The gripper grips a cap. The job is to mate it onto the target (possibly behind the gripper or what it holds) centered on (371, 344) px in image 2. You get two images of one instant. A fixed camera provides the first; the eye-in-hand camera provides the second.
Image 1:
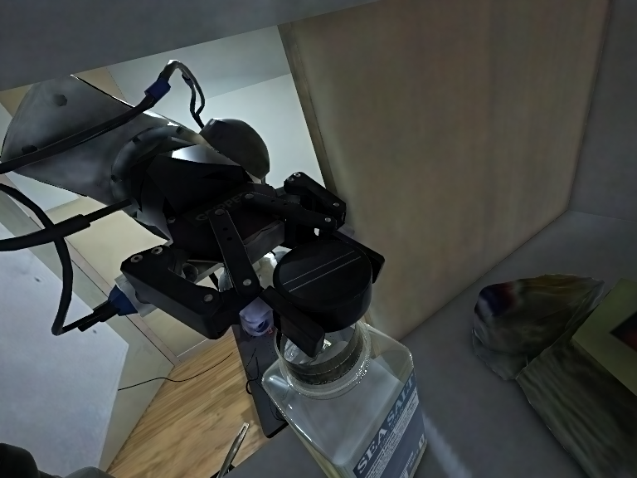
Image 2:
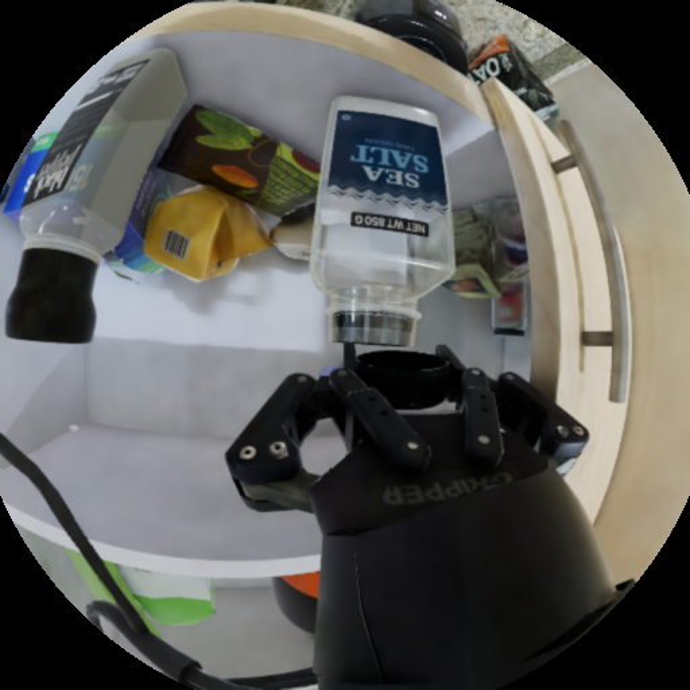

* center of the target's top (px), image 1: (314, 326)
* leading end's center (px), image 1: (325, 293)
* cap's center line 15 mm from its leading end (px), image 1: (322, 274)
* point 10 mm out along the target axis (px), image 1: (309, 314)
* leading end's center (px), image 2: (402, 358)
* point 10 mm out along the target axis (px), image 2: (370, 361)
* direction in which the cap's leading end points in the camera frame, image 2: [0.01, -0.99, -0.16]
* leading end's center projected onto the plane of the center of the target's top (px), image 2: (403, 346)
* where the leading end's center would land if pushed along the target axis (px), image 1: (328, 301)
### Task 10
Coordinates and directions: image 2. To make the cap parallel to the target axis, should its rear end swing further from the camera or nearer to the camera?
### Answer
nearer
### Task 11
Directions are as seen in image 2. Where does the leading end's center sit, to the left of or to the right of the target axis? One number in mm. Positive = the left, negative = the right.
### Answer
-18.3
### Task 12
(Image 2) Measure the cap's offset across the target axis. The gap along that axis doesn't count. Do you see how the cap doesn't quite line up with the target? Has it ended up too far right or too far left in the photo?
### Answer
It's ended up too far right.
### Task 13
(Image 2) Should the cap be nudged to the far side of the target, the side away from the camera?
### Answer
Yes
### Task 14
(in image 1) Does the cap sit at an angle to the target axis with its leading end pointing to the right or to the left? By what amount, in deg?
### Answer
8° left
